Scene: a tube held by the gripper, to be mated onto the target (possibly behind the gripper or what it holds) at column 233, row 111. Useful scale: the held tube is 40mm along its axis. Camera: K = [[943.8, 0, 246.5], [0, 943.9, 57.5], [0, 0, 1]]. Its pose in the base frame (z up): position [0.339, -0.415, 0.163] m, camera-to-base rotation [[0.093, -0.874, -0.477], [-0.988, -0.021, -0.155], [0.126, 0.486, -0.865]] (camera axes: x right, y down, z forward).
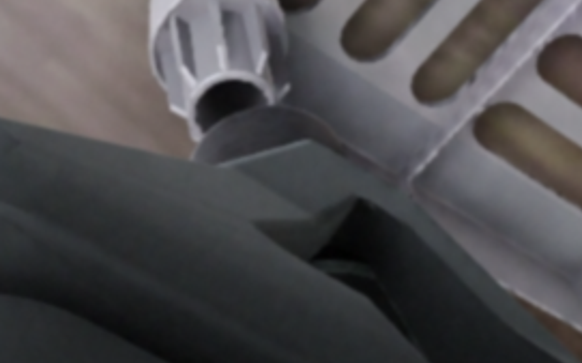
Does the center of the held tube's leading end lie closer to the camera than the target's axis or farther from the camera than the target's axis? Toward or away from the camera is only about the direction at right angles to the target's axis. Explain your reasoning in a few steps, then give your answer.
Leading end at [266, 171], target at [233, 111]
Gap along the axis ≈ 15.0 mm
Pushed straight on, it lands at [252, 114]
Its miss has a component of 6.9 px farther from the camera
Scale that way ≈ 5.39 px/mm
Offset = 6.9 / 5.39 = 1.3 mm
So: Farther
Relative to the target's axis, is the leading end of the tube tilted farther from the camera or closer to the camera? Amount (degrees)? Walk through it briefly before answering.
If it were straight, the tube would be seen about 37° from end-on
It's seen about 32° from end-on
Its back end leans 37 - 32 = 5° closer to the camera, so its leading end points farther from the camera
So: Farther, 5°
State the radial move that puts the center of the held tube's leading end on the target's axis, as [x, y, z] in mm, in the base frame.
[0.5, 3.0, 0.0]
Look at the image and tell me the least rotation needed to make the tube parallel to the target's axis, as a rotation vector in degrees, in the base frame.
[1, -5, 0]
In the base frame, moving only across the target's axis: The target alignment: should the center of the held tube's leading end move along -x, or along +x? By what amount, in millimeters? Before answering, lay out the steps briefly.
Move right ≈ -2.8 mm, along [0.28, -0.96, 0.00]
Move farther from the camera ≈ -1.3 mm, along [-0.96, -0.28, 0.00]
x: -2.8 × 0.28 + -1.3 × -0.96 = 0.5 mm
So: +x, 0.5 mm
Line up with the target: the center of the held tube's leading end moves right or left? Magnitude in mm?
Left, 2.8 mm
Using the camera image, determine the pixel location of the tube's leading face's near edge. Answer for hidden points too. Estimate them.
[250, 102]
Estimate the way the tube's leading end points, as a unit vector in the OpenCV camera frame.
[-0.11, -0.41, 0.91]
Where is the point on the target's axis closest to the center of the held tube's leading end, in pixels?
[245, 168]
